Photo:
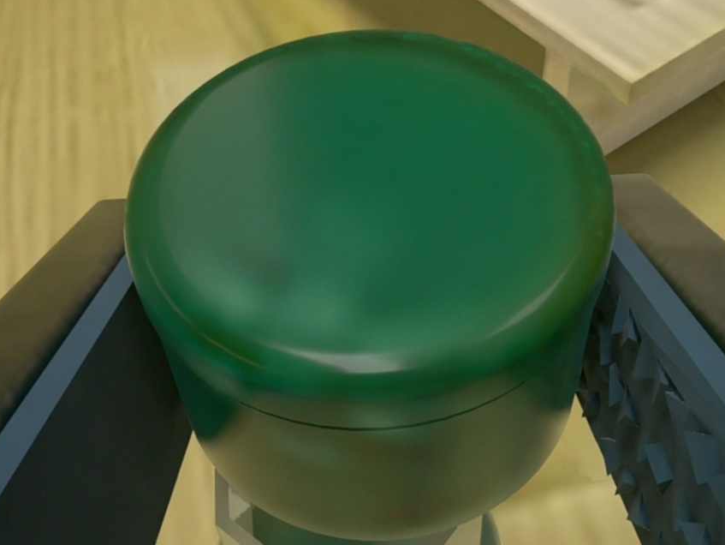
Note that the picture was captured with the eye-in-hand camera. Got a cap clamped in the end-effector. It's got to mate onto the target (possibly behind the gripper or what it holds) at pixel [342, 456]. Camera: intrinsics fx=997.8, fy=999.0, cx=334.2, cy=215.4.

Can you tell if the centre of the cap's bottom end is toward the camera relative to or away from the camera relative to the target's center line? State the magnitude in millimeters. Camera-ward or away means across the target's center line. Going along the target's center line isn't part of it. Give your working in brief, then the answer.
Bottom at [377, 354], target at [342, 456]
Gap along the axis ≈ 19.0 mm
Pushed straight on, it lands at [383, 458]
Its miss has a component of 5.3 px toward the camera
Scale that way ≈ 8.86 px/mm
Offset = 5.3 / 8.86 = 0.6 mm
Answer: toward, 0.6 mm
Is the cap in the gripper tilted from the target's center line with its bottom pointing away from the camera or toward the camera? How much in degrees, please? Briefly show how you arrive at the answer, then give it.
If it were straight, the cap would be seen about 34° from end-on
It's seen about 33° from end-on
Its upper end leans 34 - 33 = 1° toward the camera, so its bottom points away from the camera
Answer: away, 1°
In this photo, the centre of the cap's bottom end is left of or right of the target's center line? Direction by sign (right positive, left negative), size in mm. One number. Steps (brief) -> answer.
Bottom at [377, 354], target at [342, 456]
Gap along the axis ≈ 19.0 mm
Pushed straight on, it lands at [383, 458]
Its miss has a component of 40.5 px right
Scale that way ≈ 9.74 px/mm
Offset = 40.5 / 9.74 = 4.2 mm
Answer: 4.2
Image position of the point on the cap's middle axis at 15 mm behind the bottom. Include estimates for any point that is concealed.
[369, 246]
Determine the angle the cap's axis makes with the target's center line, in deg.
0°
